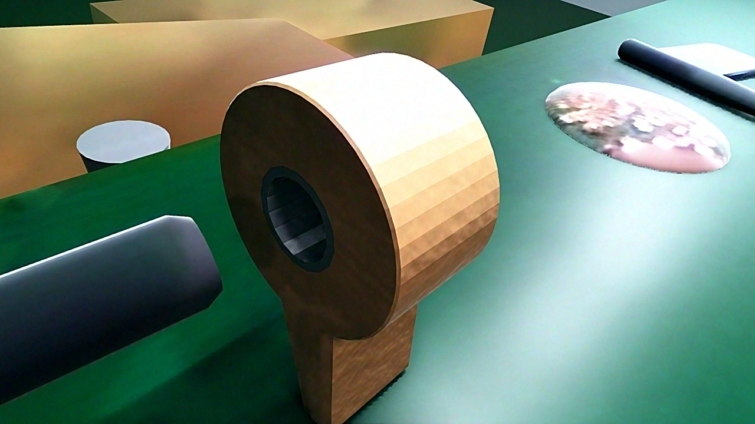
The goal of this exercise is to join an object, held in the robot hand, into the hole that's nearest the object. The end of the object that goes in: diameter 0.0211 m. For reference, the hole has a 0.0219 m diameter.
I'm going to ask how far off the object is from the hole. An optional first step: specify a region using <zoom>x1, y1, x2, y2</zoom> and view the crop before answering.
<zoom>0, 4, 420, 424</zoom>
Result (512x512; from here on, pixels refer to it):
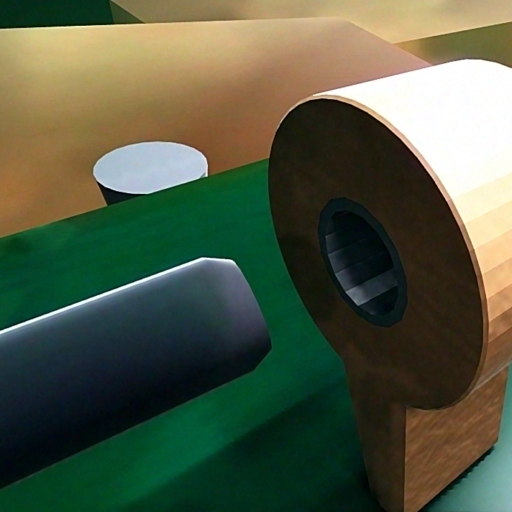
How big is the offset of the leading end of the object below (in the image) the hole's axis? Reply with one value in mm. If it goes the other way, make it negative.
-1.7
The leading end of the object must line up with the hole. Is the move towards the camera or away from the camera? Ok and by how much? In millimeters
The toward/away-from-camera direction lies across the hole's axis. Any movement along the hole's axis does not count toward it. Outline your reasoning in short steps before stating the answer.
Leading end at (250, 306), hole at (360, 264)
Gap along the axis ≈ 21.6 mm
Pushed straight in, it lands at (349, 259)
Its miss has a component of 7.9 px away from the camera
Scale that way ≈ 2.57 px/mm
Offset = 7.9 / 2.57 = 3.1 mm
Answer: 3.1 mm towards
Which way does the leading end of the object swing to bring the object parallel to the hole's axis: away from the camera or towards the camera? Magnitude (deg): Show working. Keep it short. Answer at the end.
If it were straight, the object would be seen about 70° from end-on
It's seen about 82° from end-on
Its back end leans 82 - 70 = 12° away from the camera, so its leading end points towards the camera
Answer: 12° away
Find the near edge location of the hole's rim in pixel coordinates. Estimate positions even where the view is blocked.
(388, 251)
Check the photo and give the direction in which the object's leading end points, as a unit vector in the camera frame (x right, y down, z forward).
[0.81, -0.36, 0.47]
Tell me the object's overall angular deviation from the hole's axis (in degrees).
12
